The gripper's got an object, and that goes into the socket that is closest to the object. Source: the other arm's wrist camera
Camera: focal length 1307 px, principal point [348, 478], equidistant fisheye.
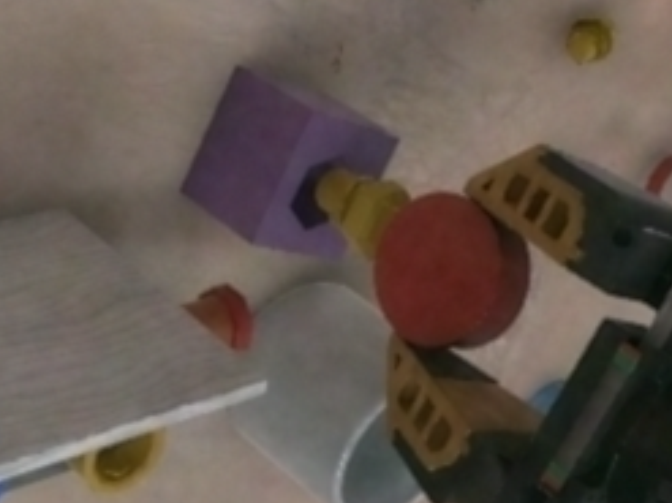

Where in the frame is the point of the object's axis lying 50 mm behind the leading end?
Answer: [431, 256]
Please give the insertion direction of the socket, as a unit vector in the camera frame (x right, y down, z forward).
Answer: [-0.64, -0.56, 0.52]
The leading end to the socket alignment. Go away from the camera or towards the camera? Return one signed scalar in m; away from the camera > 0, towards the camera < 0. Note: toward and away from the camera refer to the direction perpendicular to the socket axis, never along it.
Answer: +0.0010
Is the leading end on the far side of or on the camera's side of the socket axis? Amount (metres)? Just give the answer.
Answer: Camera's side, 0.0010 m
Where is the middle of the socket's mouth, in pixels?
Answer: [323, 193]
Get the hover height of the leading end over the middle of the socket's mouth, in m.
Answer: 0.0018 m
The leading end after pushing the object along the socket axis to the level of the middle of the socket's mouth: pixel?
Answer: [327, 184]
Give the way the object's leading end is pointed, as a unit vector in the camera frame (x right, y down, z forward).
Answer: [-0.64, -0.57, 0.51]
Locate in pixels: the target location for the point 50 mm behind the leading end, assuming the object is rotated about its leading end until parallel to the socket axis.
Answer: [431, 254]
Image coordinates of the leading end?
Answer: [330, 186]
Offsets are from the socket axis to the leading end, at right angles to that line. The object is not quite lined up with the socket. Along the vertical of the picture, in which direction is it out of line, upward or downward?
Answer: Upward
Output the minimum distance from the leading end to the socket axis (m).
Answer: 0.0033 m
